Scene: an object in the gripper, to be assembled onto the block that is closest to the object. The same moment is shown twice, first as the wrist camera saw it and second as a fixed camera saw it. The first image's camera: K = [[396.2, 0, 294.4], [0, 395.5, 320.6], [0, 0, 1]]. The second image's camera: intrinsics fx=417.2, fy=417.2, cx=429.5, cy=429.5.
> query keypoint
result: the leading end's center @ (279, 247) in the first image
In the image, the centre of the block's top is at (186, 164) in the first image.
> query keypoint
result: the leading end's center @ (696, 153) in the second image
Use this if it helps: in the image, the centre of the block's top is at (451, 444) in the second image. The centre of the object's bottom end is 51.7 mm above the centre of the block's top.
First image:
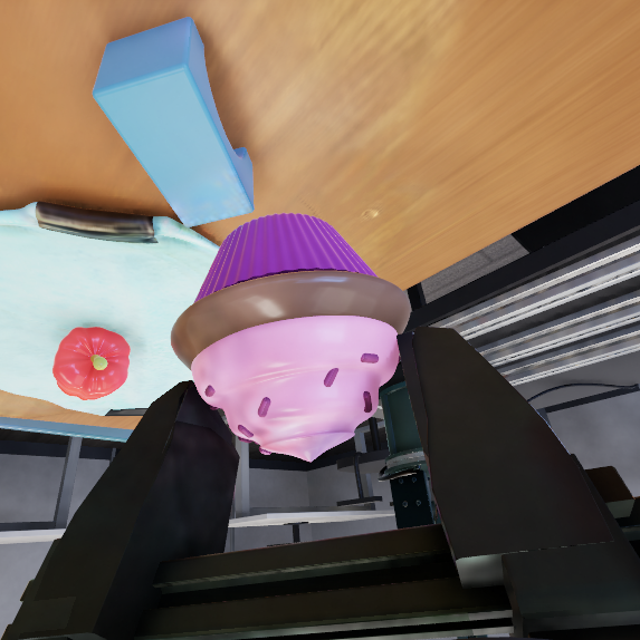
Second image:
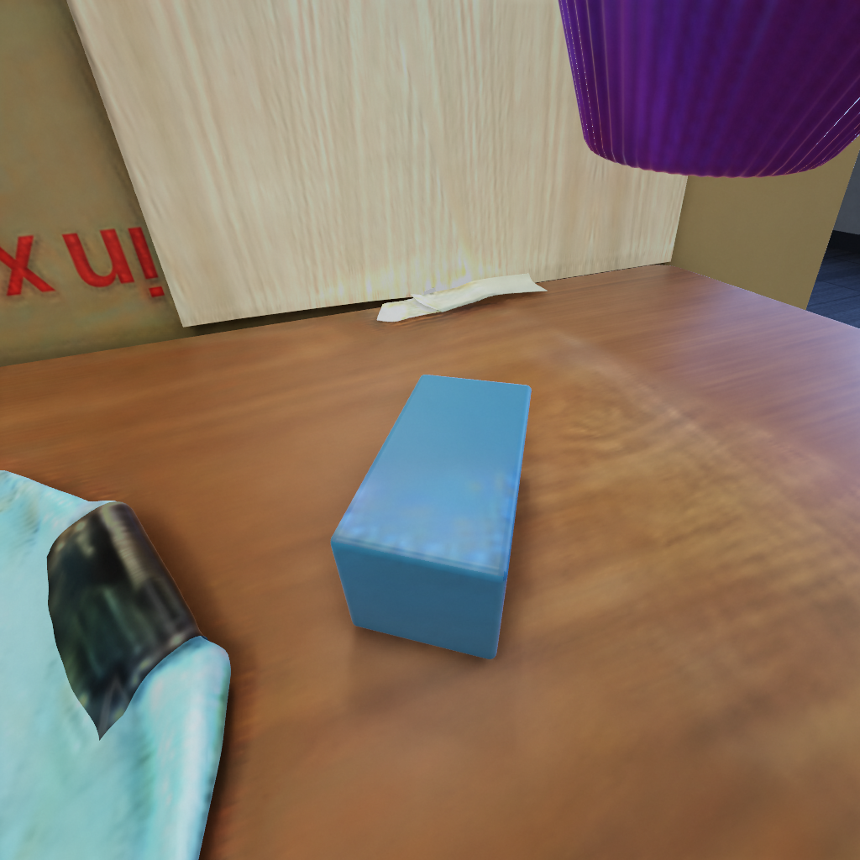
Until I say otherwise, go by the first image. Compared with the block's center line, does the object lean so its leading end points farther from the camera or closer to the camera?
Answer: closer

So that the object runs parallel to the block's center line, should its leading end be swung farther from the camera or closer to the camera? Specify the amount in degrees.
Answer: 5 degrees farther

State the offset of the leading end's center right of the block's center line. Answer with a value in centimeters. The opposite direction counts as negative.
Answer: 2.74

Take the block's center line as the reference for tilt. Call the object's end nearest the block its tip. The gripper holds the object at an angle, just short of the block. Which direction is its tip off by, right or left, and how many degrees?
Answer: Left, 5 degrees

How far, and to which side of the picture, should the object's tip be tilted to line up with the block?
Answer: 5° to the right

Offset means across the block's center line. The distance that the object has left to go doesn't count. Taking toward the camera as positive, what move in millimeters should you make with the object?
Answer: -19.6 mm

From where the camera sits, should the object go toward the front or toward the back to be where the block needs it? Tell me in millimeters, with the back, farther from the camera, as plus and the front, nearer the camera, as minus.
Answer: +19.6 mm
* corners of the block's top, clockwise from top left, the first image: (88, 95), (186, 64), (255, 213), (186, 229)
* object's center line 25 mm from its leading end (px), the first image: (292, 338)
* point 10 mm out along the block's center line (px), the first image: (184, 184)
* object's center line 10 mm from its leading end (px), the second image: (730, 56)
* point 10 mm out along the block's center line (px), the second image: (451, 406)
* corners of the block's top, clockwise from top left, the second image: (420, 371), (532, 382), (508, 578), (325, 541)
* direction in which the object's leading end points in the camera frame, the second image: [0.02, 0.72, 0.70]
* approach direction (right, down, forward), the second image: [0.03, 0.80, 0.60]
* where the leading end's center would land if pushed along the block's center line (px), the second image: (609, 444)
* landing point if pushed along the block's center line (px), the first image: (270, 120)
